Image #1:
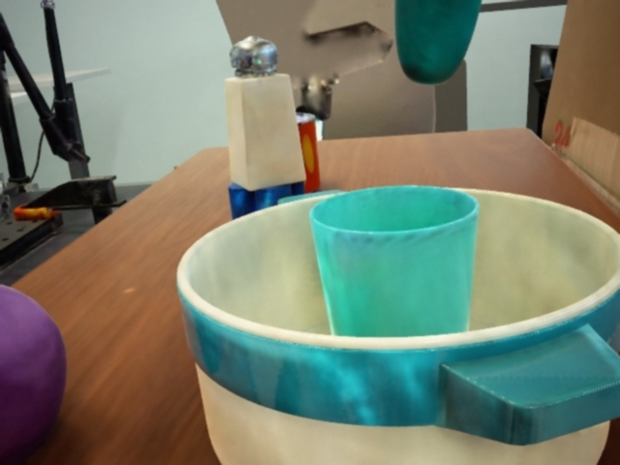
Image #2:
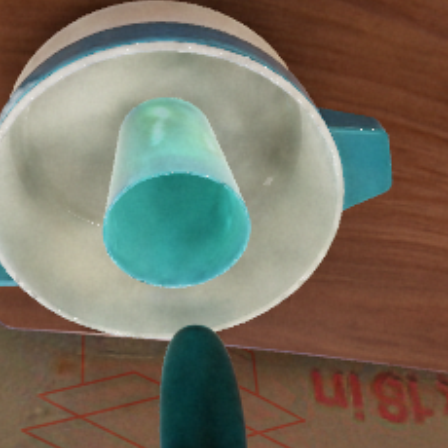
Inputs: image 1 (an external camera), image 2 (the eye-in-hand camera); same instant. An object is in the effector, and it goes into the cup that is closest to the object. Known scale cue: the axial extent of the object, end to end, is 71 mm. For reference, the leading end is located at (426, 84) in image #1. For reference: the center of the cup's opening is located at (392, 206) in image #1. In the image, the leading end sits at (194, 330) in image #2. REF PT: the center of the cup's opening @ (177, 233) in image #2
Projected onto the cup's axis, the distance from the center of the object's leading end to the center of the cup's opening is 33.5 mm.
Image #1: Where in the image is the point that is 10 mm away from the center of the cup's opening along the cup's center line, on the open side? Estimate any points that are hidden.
(390, 172)
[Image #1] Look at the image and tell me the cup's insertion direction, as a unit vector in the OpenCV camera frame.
[0.09, 0.95, 0.30]
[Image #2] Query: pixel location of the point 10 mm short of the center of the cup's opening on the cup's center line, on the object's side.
(179, 252)
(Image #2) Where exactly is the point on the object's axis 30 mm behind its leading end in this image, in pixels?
(200, 419)
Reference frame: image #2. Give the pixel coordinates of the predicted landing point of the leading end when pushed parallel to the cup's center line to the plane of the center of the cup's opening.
(185, 260)
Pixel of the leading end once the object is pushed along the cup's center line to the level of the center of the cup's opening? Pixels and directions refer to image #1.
(430, 200)
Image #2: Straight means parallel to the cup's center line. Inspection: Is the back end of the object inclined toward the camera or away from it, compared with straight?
The back end is inclined 9.8° away from the camera.
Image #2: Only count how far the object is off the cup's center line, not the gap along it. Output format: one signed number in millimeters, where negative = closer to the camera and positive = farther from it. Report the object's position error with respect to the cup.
12.0
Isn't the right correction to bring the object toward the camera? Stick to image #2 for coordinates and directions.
Yes
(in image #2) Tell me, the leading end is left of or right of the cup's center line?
right
